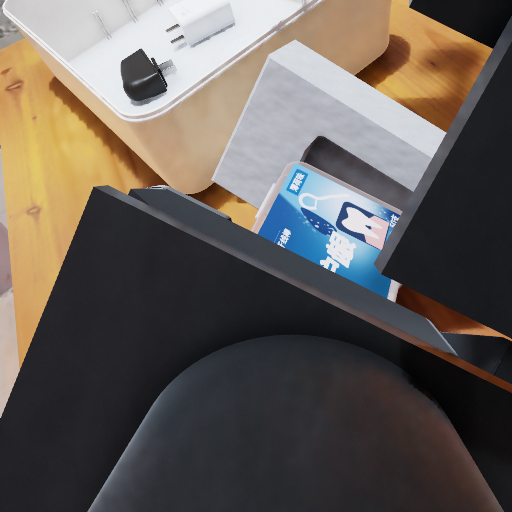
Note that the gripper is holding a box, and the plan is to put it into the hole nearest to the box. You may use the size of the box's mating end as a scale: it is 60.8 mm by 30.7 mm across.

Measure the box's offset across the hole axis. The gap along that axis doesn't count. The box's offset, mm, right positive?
-5.3 mm
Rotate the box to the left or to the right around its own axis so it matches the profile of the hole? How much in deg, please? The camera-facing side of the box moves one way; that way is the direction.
Right, 3°
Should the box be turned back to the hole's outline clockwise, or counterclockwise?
clockwise
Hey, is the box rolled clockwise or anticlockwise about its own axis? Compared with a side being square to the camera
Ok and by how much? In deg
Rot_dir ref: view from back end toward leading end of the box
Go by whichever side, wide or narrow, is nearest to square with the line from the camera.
Clockwise, 10°
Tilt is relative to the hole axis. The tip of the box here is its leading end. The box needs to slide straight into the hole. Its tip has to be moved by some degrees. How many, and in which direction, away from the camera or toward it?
15 degrees, away from the camera.
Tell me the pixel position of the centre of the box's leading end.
[338, 206]
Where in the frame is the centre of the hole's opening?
[355, 196]
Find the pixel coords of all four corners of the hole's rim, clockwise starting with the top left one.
[316, 131], [435, 205], [392, 255], [283, 187]
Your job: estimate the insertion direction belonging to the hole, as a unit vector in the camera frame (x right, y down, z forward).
[0.33, -0.51, 0.79]
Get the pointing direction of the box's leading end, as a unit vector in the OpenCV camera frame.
[0.34, -0.71, 0.62]
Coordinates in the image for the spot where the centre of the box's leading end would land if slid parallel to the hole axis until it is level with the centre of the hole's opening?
[345, 192]
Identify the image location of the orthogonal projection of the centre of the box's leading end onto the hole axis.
[349, 210]
